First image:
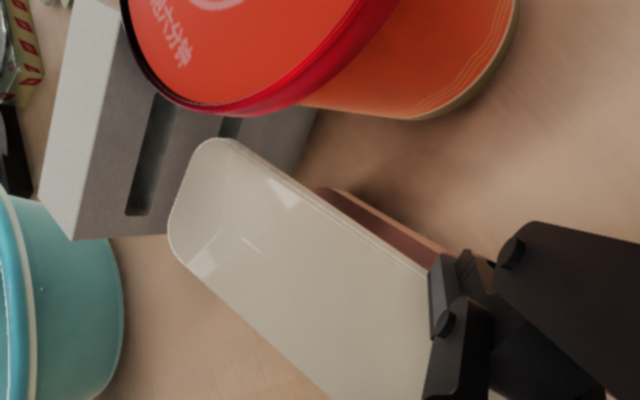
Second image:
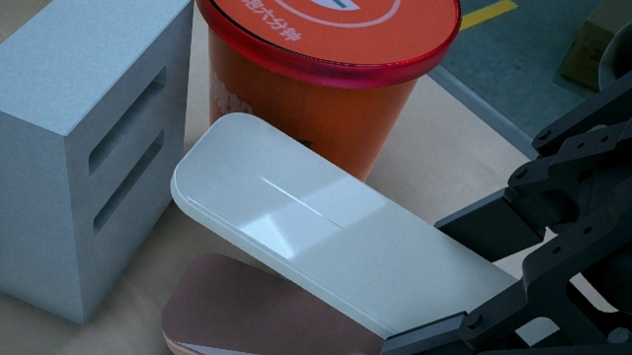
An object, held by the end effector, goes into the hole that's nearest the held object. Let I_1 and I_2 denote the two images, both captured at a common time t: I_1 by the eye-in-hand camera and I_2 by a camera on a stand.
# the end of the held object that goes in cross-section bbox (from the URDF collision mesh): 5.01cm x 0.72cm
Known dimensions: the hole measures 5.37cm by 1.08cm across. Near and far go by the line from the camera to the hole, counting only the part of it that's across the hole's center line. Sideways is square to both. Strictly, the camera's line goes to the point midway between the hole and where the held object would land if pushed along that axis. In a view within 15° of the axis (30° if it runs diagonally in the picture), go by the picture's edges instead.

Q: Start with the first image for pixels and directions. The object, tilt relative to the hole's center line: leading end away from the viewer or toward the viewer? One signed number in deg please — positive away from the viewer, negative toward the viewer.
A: -11

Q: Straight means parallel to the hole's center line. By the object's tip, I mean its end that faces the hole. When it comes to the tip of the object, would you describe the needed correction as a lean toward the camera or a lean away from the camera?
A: Away
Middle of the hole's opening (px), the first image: (151, 157)
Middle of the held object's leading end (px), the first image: (185, 186)
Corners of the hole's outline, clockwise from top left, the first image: (155, 89), (181, 95), (148, 215), (123, 216)
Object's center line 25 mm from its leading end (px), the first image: (232, 223)
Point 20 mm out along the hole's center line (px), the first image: (177, 178)
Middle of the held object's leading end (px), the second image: (196, 144)
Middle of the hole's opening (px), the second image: (130, 117)
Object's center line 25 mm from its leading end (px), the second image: (257, 183)
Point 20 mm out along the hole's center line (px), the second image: (182, 137)
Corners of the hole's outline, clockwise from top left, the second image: (166, 63), (165, 85), (89, 178), (87, 155)
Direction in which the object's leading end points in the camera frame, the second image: [-0.85, -0.53, 0.01]
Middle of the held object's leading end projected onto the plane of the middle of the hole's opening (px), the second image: (129, 118)
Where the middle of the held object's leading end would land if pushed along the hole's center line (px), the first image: (152, 158)
